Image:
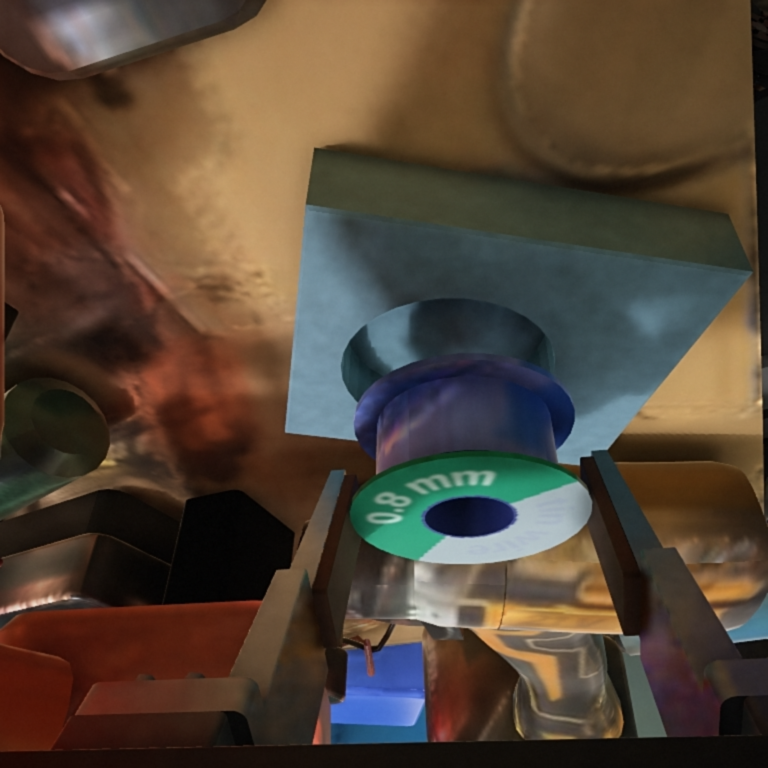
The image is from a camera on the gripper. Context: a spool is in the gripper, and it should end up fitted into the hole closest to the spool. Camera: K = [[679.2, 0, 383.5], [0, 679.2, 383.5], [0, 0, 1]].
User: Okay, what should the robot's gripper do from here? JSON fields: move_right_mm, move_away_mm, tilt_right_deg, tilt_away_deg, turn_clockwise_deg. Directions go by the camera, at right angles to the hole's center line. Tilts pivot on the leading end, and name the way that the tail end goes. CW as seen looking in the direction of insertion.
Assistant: {"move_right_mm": -3.6, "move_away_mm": 0.9, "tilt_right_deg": -1, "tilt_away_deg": 0, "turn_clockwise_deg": 0}
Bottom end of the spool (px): (462, 422)
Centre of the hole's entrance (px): (446, 372)
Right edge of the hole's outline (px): (554, 367)
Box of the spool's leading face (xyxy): [354, 353, 573, 475]
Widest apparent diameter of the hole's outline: 214 px
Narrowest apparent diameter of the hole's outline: 132 px
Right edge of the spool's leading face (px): (573, 416)
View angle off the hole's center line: 51.9°
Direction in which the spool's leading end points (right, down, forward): [0.01, -0.80, 0.60]
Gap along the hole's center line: 17.2 mm
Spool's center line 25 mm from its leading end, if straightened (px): (467, 509)
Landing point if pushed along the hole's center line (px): (459, 370)
